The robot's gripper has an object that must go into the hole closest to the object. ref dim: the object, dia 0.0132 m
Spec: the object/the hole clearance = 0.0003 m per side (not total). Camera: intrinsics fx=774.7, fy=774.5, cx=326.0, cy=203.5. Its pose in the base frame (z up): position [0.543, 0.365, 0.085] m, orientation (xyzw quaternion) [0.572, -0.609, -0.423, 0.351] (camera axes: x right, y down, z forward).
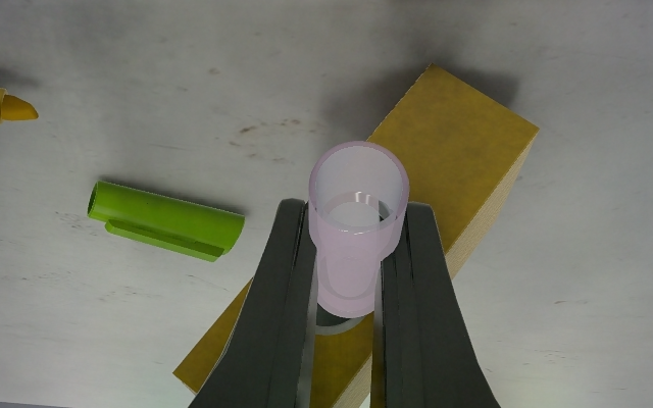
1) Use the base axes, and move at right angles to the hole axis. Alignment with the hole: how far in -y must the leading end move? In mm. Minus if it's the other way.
-3.9
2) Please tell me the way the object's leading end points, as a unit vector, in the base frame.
[-0.99, 0.10, -0.04]
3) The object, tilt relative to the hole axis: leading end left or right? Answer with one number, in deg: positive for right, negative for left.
-1
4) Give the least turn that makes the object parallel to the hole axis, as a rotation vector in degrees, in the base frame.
[0, 2, 1]
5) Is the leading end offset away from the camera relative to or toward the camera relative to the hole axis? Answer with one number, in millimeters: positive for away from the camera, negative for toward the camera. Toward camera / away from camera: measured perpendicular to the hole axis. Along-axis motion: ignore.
-0.4
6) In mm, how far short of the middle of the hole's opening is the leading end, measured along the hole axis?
5.5 mm
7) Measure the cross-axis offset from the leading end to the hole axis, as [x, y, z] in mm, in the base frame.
[0.3, 3.9, -0.2]
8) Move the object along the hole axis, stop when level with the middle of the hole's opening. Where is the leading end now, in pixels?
[349, 288]
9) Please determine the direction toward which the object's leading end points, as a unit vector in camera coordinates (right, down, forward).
[0.00, 0.36, 0.93]
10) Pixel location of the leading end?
[349, 278]
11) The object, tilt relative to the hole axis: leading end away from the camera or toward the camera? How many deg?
Away, 3 deg
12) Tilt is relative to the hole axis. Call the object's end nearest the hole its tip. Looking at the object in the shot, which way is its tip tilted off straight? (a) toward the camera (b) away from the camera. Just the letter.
b
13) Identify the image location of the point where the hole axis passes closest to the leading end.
[325, 276]
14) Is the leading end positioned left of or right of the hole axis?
Right
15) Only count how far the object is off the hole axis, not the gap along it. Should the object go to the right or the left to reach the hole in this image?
The left
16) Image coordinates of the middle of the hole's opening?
[326, 286]
